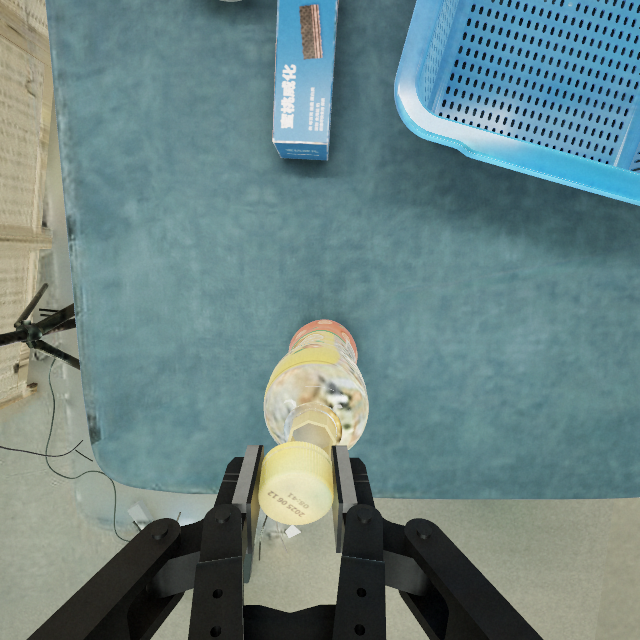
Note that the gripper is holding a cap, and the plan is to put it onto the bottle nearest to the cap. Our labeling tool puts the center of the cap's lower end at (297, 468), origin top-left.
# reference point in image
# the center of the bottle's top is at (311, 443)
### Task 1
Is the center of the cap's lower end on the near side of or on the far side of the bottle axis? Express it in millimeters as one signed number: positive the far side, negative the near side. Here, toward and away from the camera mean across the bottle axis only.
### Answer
-1.8
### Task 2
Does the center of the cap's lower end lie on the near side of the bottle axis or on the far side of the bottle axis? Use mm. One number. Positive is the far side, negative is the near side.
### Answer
-1.8
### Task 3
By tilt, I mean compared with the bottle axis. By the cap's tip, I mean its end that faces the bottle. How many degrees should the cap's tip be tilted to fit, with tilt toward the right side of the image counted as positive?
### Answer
6.1°
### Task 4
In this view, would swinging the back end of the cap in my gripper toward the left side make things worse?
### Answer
No
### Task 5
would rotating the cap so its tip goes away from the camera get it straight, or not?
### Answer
yes
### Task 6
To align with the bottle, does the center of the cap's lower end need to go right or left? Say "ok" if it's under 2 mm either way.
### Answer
Right
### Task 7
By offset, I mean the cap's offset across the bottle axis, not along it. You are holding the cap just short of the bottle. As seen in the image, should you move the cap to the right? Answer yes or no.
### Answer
Yes
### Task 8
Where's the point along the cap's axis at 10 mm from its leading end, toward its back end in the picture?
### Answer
(296, 487)
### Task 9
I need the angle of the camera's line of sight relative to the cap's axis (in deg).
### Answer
46.1
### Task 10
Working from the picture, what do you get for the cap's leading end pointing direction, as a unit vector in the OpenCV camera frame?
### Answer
[-0.02, -0.42, 0.91]
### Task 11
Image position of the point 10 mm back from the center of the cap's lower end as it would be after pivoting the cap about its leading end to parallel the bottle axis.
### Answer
(294, 481)
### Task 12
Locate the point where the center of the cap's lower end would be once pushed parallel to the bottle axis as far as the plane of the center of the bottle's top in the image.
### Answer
(302, 438)
